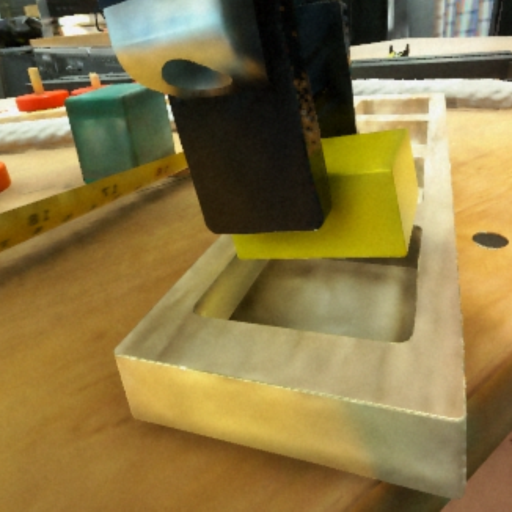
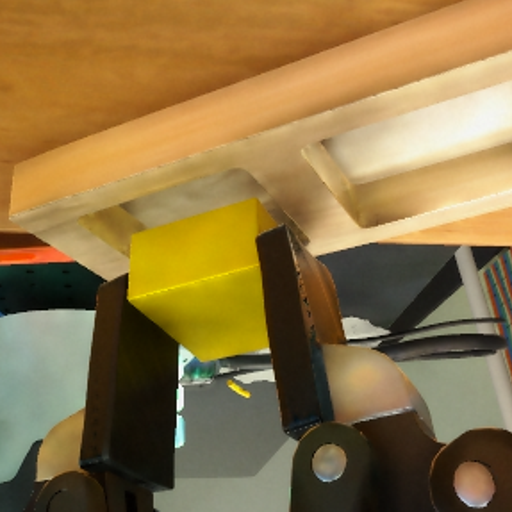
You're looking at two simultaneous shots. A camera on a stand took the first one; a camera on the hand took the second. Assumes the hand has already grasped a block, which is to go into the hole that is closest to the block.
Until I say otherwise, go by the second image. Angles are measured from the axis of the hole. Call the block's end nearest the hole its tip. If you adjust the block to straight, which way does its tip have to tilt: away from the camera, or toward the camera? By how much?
Toward the camera, 7.6 degrees
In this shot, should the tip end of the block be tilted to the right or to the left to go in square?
It should be tilted to the left.
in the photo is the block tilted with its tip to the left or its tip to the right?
right
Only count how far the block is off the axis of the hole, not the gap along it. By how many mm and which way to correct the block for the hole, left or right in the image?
6 mm left
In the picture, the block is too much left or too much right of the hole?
Too much right
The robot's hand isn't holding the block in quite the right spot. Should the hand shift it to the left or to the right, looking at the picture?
It should shift it to the left.
